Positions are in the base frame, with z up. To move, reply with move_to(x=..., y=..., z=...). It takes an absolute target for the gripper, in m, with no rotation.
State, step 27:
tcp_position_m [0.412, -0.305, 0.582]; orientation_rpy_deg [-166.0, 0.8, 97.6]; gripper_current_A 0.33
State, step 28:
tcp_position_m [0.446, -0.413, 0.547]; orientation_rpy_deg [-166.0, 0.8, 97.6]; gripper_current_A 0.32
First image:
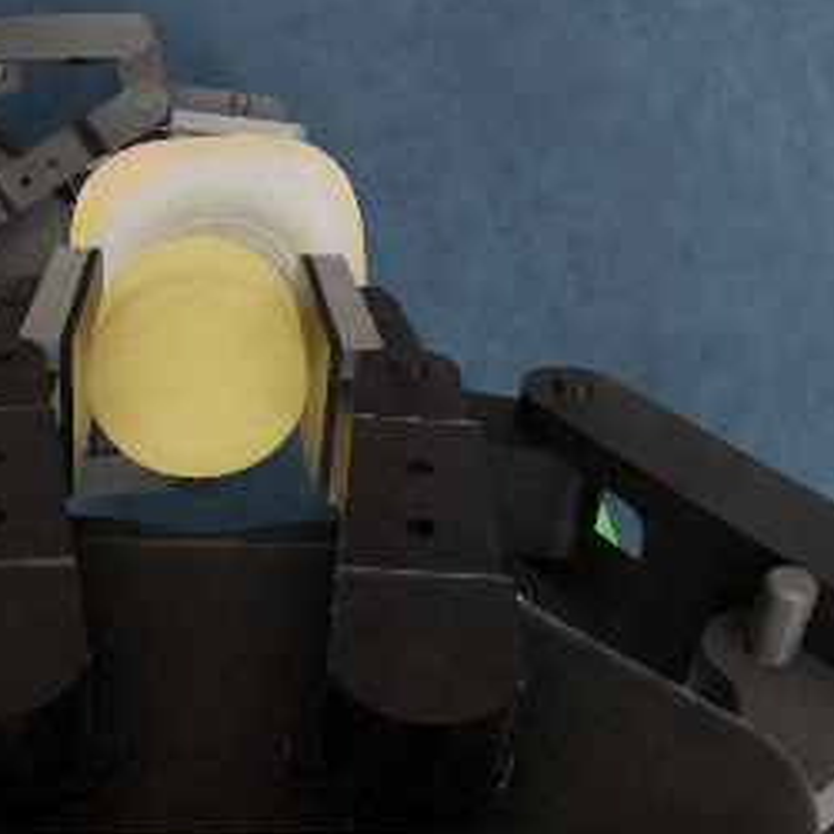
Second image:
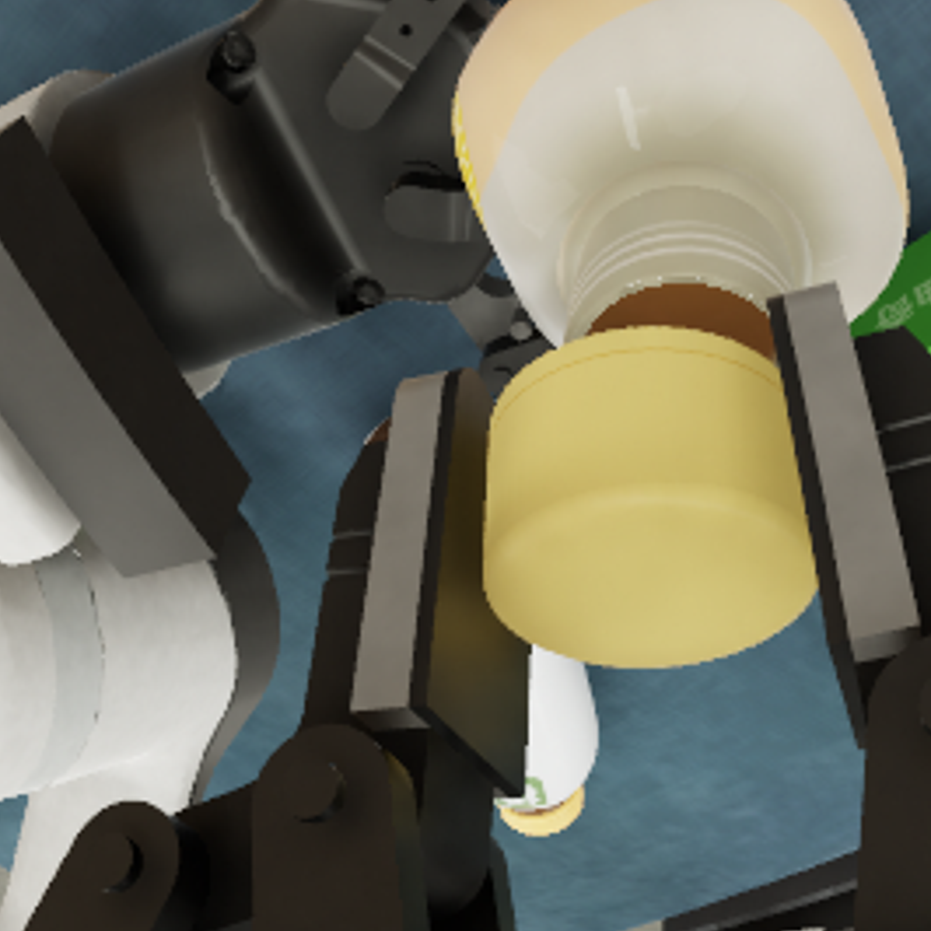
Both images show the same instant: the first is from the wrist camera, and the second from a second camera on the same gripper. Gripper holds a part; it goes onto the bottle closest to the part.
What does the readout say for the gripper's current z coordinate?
0.547 m

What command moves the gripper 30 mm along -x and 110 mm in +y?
move_to(x=0.416, y=-0.303, z=0.547)

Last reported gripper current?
0.32 A
